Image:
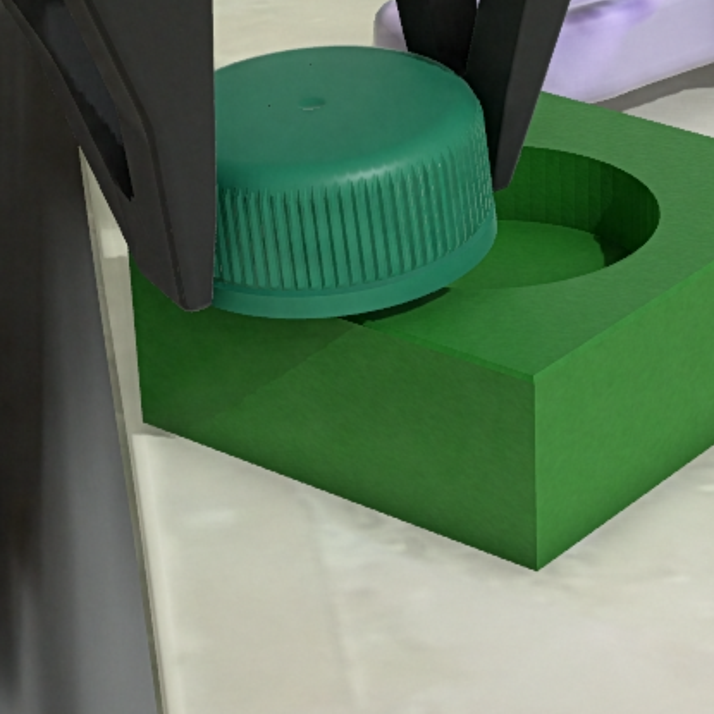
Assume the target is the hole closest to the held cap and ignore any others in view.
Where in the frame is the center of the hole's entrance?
[488, 213]
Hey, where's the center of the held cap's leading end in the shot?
[329, 238]
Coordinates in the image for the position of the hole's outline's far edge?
[482, 145]
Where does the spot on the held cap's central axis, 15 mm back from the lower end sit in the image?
[317, 132]
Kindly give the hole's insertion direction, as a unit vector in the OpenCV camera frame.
[0.01, 0.88, 0.47]
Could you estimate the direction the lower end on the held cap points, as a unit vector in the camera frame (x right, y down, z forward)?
[0.07, 0.87, 0.49]
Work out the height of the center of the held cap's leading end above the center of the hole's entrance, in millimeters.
2.6 mm
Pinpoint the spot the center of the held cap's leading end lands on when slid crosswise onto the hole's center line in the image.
[488, 195]
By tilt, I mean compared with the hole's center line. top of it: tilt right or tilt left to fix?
right
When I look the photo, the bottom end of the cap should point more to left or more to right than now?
left
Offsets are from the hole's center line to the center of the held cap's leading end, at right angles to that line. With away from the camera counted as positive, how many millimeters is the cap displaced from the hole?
-11.9 mm
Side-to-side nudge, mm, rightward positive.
20.8 mm
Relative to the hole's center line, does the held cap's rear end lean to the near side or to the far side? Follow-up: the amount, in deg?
Near side, 1°
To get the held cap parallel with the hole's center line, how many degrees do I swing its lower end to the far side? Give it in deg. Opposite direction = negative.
-1
